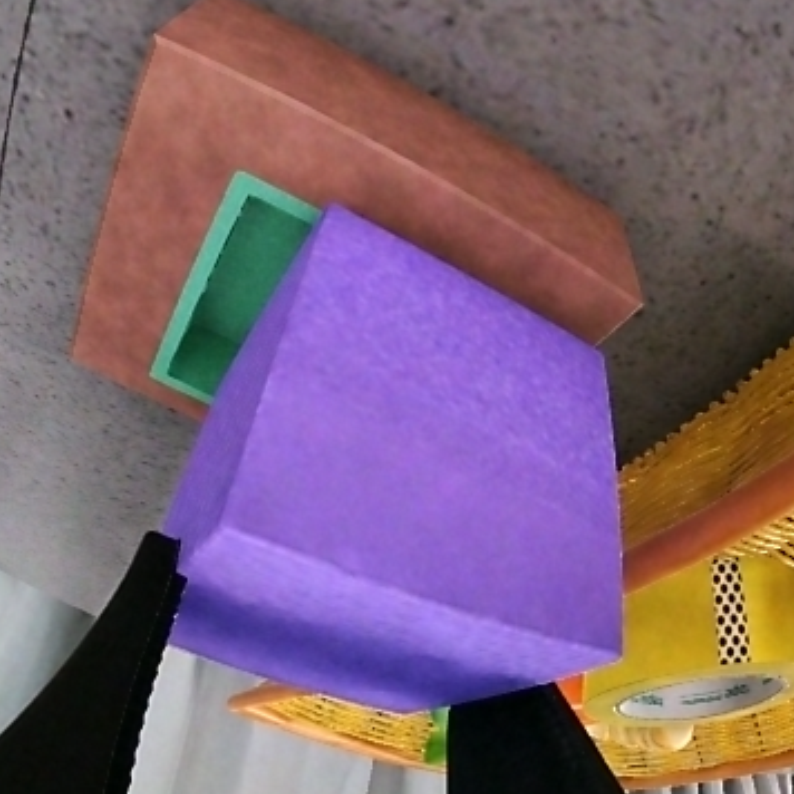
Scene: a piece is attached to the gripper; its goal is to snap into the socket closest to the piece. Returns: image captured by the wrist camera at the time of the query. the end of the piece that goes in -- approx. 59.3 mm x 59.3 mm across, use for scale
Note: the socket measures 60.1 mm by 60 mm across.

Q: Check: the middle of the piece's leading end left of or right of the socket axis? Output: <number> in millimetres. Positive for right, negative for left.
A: 15

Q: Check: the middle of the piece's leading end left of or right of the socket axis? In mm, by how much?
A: Right, 15 mm

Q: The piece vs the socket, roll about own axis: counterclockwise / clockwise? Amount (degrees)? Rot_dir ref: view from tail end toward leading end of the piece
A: Clockwise, 0.2 degrees

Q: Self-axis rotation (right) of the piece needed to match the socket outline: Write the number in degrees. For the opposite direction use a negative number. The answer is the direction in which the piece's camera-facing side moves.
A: -0.2

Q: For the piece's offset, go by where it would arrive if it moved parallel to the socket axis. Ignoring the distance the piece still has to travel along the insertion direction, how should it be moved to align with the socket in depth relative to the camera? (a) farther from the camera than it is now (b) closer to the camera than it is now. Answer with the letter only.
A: a

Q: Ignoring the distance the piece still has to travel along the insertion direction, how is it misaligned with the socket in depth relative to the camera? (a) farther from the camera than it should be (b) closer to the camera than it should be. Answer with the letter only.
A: b

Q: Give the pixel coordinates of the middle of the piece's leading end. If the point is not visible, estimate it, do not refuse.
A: (396, 370)

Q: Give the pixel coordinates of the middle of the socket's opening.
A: (326, 359)

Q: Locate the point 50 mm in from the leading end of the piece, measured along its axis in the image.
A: (354, 602)

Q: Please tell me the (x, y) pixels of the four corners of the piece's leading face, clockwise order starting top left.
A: (330, 197), (604, 350), (437, 481), (219, 384)

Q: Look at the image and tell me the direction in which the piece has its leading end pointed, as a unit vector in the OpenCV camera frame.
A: [0.19, -0.71, 0.68]

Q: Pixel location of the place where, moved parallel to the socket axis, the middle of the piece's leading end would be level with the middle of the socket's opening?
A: (398, 357)

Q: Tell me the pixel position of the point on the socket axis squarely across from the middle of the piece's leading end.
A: (323, 371)

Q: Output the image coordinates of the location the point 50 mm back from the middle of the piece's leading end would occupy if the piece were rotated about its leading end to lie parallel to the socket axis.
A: (354, 601)

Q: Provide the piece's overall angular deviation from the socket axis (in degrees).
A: 0.6 degrees
